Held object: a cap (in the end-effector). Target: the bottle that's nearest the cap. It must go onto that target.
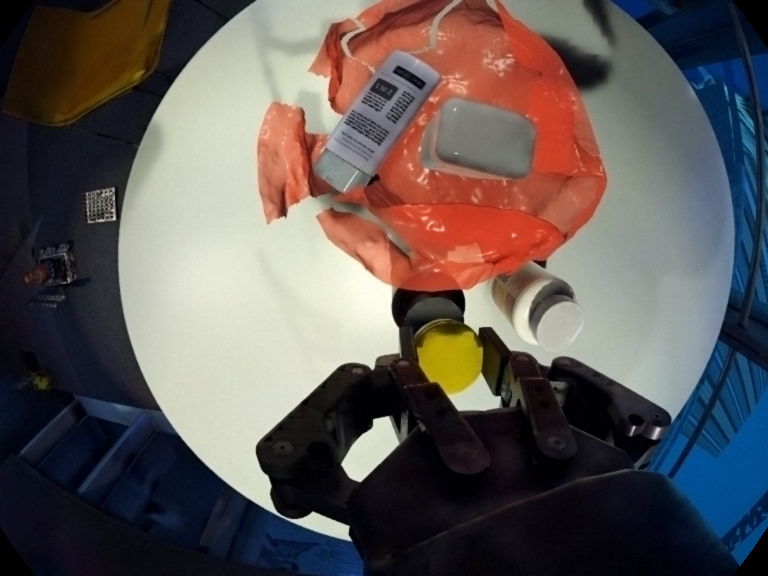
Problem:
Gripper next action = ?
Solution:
Swing the cap's tail end 6.7° left and 17.8° farther from the camera, pivoting on its leading end. Shift the cap 0.5 mm left and 11.9 mm closer to the camera. Then push it straight on.

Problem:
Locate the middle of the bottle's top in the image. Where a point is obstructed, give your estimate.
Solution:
(434, 326)

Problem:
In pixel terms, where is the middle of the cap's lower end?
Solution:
(443, 353)

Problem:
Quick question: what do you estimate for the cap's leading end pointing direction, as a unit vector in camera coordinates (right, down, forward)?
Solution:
[0.00, 0.00, 1.00]

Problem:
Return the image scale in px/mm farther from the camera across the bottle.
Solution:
1.5

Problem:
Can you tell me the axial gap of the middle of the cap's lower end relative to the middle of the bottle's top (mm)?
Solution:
12.7 mm

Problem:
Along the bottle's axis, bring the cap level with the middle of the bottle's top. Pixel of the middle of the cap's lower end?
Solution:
(440, 342)

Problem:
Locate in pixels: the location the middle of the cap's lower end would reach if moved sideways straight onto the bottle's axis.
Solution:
(437, 336)
